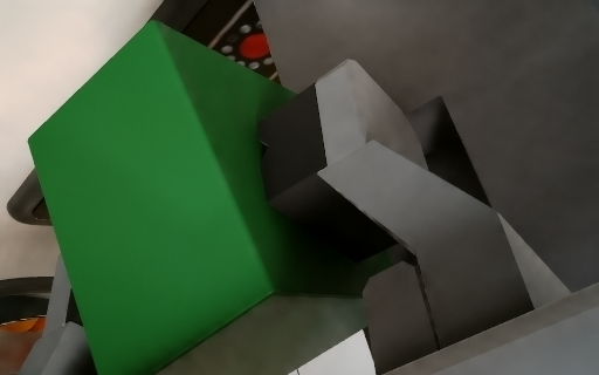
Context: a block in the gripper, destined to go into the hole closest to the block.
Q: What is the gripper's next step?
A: Swing the block's back end 2 deg up in the image and 3 deg away from the camera, pivoting on its leading end. Twist it 7 deg clockwise, as seen from its back end. Move the block 0.0111 m up in the image and 0.0052 m toward the camera. Then slide it straight in.

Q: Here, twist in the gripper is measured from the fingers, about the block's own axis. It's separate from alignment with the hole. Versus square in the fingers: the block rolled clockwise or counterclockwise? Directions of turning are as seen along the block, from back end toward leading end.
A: Counterclockwise
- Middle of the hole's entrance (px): (417, 210)
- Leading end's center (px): (293, 234)
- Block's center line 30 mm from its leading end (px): (168, 210)
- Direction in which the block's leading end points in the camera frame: [0.52, 0.16, 0.84]
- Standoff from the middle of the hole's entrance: 0.0298 m
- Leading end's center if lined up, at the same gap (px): (340, 177)
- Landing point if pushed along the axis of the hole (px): (377, 256)
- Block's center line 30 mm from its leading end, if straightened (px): (162, 199)
